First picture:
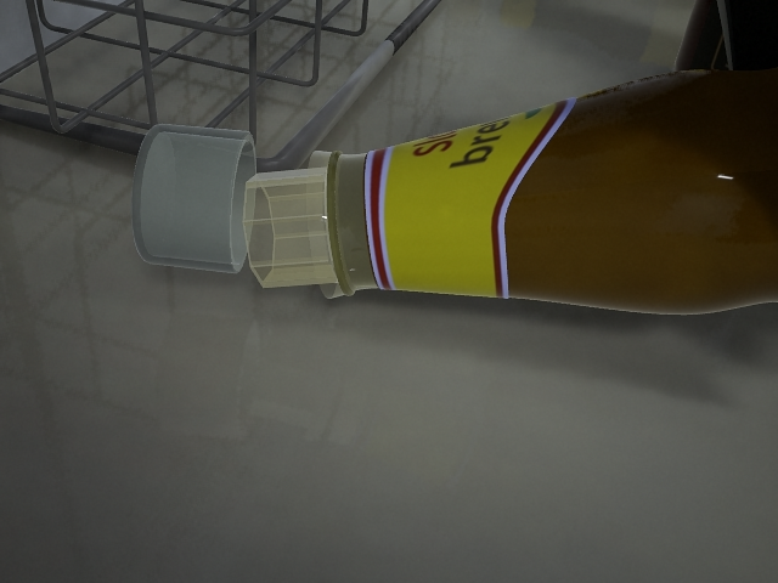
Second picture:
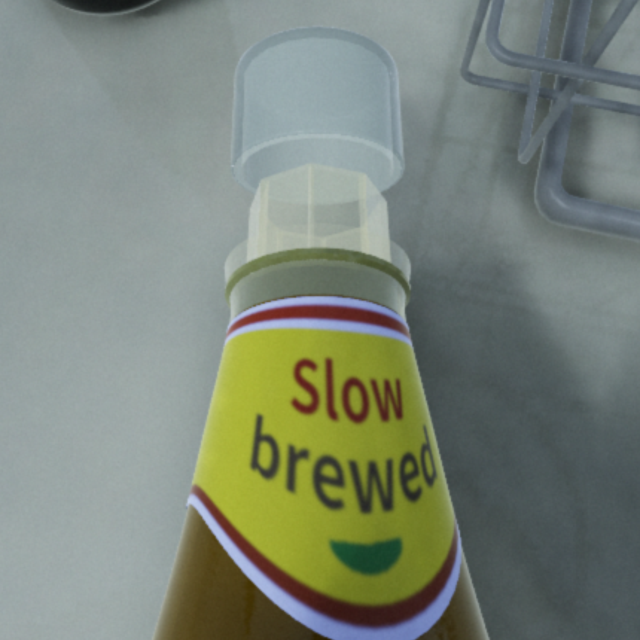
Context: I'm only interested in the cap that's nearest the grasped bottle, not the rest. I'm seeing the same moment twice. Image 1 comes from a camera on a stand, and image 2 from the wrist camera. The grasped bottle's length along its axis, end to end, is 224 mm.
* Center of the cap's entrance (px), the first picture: [243, 203]
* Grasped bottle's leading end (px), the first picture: [259, 230]
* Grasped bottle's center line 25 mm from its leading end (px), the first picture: [367, 221]
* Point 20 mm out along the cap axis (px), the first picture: [332, 212]
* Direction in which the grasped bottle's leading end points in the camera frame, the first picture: [-0.99, 0.07, 0.13]
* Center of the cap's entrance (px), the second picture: [317, 173]
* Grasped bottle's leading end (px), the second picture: [317, 205]
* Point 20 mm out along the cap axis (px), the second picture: [318, 278]
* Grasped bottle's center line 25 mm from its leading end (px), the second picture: [318, 324]
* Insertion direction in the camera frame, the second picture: [-0.01, -0.96, 0.29]
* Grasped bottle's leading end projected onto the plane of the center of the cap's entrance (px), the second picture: [317, 188]
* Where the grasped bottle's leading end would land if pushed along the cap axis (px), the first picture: [244, 228]
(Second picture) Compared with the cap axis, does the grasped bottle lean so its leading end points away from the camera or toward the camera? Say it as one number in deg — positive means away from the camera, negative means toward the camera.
13
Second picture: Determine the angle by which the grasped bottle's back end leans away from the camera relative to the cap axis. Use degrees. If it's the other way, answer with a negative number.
-13
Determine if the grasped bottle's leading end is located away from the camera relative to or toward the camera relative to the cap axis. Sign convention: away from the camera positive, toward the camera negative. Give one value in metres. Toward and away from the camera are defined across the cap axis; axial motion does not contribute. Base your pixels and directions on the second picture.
0.0068
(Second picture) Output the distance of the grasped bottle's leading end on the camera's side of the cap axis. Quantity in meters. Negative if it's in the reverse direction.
-0.0068
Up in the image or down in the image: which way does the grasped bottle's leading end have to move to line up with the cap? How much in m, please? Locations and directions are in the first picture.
0.0057 m up
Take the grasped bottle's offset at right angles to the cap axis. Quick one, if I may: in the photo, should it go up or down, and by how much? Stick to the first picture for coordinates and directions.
Up, 5.7 mm
